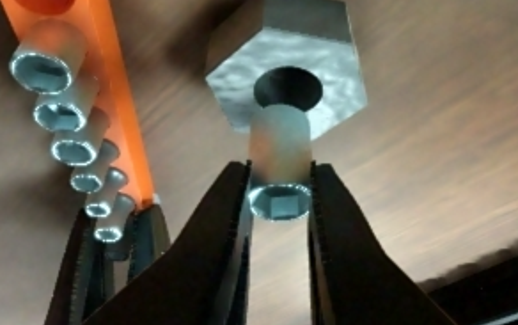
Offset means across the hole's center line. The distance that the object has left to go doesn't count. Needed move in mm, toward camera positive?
5.7 mm
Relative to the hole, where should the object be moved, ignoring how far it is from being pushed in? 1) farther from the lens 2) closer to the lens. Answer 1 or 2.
2
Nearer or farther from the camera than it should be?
farther
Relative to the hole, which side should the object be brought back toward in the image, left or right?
Right
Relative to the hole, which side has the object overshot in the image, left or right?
Left
